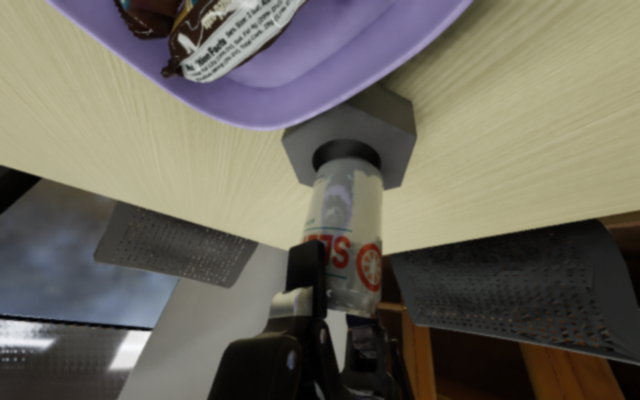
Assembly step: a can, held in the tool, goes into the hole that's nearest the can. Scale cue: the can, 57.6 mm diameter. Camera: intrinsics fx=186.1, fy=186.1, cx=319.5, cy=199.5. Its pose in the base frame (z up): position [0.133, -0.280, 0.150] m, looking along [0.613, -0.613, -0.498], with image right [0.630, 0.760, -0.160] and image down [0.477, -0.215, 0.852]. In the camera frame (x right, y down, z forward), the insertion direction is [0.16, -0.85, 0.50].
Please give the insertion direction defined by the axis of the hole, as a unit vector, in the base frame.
[0.00, 0.00, -1.00]

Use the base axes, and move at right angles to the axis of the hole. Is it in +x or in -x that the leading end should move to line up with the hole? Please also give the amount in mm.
-x, 9.0 mm

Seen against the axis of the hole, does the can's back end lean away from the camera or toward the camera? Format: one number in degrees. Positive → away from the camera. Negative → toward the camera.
1

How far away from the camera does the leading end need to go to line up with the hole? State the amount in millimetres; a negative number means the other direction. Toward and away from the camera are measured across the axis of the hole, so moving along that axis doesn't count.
-8.0

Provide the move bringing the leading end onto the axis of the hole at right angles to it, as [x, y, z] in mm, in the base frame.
[-9.0, 1.2, 0.0]

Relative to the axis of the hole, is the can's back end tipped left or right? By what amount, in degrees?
left, 1°

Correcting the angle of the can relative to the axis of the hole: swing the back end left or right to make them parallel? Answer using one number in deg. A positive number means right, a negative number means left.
1

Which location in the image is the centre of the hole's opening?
[345, 165]

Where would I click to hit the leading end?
[349, 174]

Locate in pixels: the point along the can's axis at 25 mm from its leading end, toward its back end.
[346, 197]

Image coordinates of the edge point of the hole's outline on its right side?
[380, 168]

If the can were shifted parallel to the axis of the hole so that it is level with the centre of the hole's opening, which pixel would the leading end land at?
[349, 172]

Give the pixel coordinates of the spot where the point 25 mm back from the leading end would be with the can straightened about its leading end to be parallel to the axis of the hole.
[347, 197]
